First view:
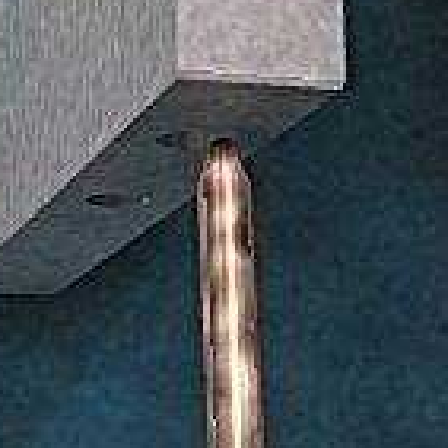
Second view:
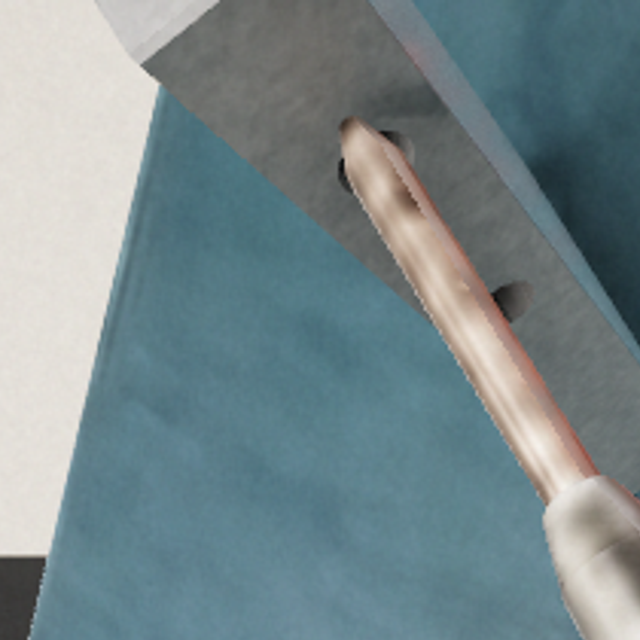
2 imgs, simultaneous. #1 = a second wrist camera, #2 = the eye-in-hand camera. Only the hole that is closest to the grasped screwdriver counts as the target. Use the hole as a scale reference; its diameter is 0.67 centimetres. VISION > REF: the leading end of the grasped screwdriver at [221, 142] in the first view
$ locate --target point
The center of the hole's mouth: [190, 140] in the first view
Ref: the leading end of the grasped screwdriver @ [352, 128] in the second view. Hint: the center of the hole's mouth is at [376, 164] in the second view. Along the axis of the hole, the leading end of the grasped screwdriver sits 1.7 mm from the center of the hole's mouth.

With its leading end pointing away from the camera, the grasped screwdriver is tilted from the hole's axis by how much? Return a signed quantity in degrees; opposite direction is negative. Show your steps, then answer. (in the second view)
Leading end at [352, 128]
30 mm back along its center line: [552, 457]
If it were straight, that would be at [566, 470]
The difference has a component of 16.4 px toward the camera
At about 5.76 px/mm, that's 16.4 / 5.76 = 2.8 mm
Its back end leans asin(2.8 / 30) = 5° that way, so its leading end points away from the camera
Final answer: 5

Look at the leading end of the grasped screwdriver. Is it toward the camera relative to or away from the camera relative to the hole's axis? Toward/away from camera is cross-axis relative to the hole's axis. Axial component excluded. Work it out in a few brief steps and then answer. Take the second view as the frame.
The second view: leading end at [352, 128], hole at [376, 164]
The first view: leading end at [221, 142], hole at [190, 140]
Let g be the gap along the axis, d the offset away from the second view's camera, and s the offset to the right in the second view
s ≈ -0.1 mm
In the second view it looks -2.6 mm out along the axis: 0.81 g + 0.58 d = -2.6
In the first view it looks 0.2 mm out along the axis: 0.97 g + 0.22 d + 0.1 s = 0.2
Solving: g = 1.8 mm, d = -7.0 mm
Final answer: toward
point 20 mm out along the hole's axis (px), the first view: [192, 362]
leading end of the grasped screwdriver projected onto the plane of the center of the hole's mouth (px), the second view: [339, 108]
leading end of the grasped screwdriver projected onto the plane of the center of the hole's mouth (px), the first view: [221, 123]
